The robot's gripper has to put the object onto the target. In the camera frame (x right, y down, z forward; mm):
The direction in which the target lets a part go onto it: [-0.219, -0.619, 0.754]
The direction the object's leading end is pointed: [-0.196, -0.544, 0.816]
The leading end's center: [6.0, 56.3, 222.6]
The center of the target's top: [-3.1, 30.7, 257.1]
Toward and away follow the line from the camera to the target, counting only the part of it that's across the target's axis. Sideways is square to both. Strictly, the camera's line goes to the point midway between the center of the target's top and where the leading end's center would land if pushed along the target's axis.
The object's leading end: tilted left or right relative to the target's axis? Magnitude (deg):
0°
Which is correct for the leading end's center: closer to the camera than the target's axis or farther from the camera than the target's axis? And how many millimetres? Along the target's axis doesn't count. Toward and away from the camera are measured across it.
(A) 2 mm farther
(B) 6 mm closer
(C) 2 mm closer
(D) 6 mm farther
C
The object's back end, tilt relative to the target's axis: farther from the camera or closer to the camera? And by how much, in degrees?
6° closer
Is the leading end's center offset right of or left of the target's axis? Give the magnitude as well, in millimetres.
0 mm
